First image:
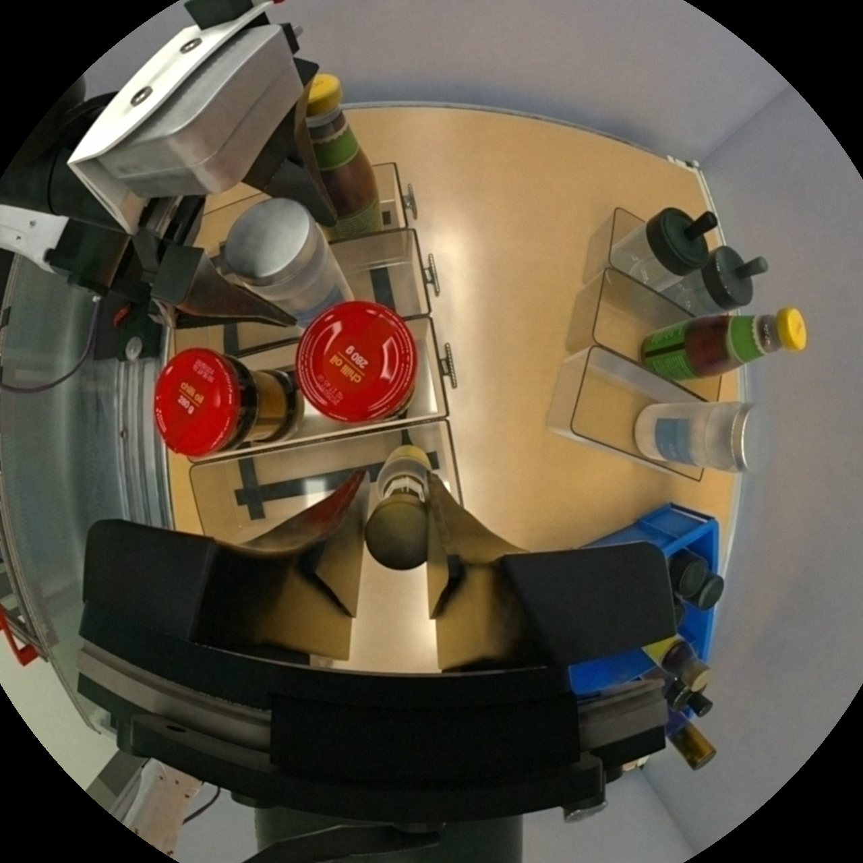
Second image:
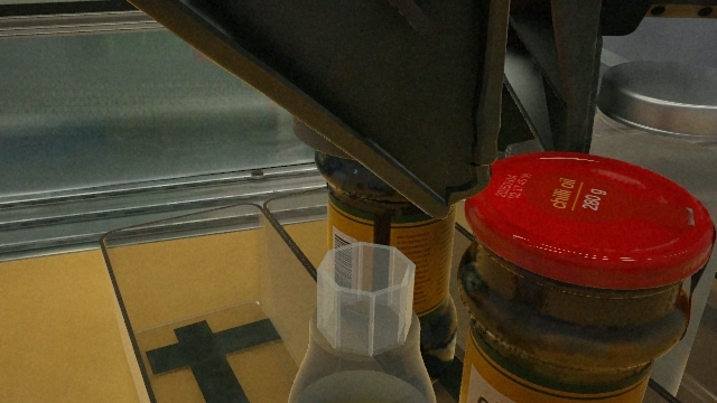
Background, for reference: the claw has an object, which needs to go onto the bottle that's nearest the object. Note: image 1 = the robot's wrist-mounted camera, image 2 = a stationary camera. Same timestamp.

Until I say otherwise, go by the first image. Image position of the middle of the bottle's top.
[404, 503]

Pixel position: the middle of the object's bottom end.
[402, 525]

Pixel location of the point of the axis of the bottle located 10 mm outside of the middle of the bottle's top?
[403, 508]

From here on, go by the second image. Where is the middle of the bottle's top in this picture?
[366, 267]

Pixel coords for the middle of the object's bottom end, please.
[362, 133]

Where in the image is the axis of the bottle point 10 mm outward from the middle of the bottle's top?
[367, 227]

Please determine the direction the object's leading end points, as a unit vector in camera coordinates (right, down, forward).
[-0.09, 0.89, 0.45]

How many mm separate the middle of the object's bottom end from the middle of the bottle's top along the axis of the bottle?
31 mm

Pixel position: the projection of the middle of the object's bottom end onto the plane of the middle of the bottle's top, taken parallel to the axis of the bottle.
[359, 268]

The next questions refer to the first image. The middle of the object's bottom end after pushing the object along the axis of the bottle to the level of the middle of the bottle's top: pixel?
[404, 506]

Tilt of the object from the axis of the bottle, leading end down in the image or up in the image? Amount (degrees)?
4° down

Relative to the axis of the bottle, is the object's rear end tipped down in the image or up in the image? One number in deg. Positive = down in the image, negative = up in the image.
-4

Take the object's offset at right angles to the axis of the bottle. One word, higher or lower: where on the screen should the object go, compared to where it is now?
higher

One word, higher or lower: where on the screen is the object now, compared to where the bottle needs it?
lower
